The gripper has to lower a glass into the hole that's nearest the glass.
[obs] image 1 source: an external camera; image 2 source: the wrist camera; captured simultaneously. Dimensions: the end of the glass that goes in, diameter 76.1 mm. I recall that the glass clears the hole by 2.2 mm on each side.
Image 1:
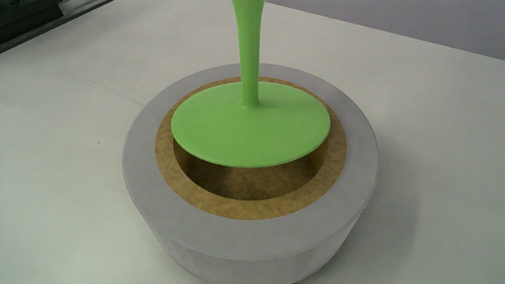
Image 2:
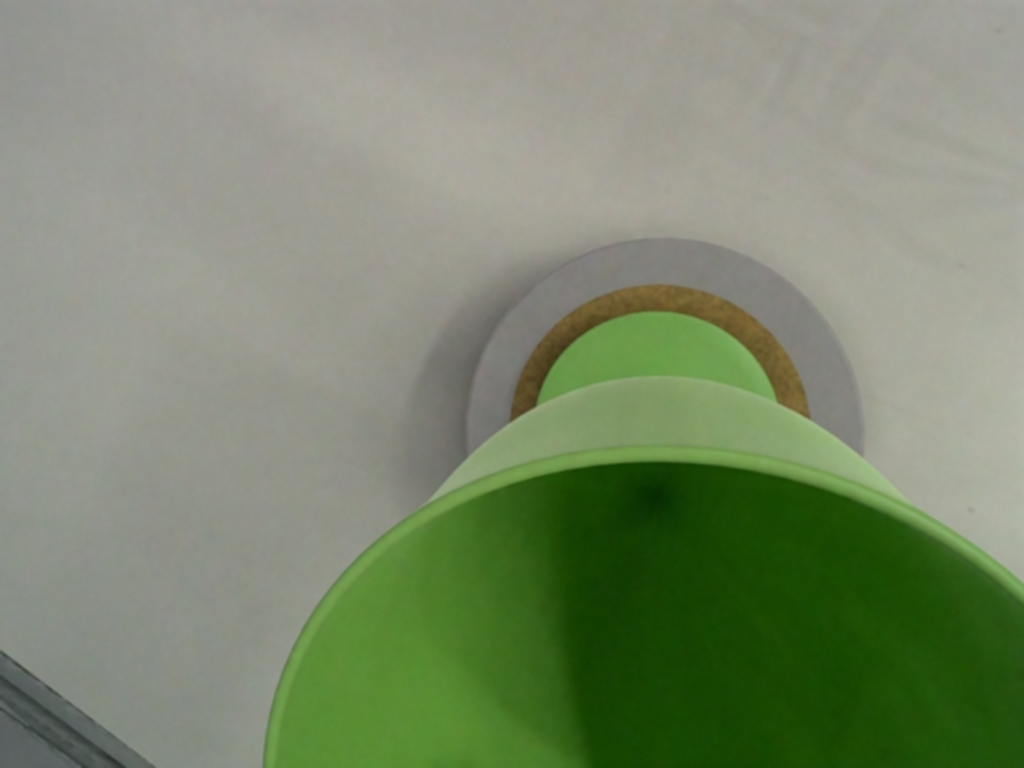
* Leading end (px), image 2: (653, 431)
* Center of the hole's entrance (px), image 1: (250, 132)

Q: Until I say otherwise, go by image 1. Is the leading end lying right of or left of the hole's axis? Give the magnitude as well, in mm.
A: 0.0 mm
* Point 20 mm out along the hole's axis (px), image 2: (653, 434)
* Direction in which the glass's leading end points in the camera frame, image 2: [0.18, -0.18, 0.97]
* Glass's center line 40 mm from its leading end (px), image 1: (248, 33)
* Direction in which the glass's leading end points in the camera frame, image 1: [0.01, 0.80, 0.60]
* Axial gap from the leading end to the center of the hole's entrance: 11.6 mm
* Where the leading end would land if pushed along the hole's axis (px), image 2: (654, 430)
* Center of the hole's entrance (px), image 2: (654, 431)
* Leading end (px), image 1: (250, 117)

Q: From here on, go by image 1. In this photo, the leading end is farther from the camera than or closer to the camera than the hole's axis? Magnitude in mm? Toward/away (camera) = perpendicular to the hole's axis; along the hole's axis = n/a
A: Closer, 0.5 mm

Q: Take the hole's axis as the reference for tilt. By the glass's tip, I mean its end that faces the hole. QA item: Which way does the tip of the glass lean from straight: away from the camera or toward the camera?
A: The tip leans 12° toward the camera.

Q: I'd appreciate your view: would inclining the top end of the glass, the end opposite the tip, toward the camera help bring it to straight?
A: Yes
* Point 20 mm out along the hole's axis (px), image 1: (250, 103)
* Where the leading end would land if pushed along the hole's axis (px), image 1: (250, 133)
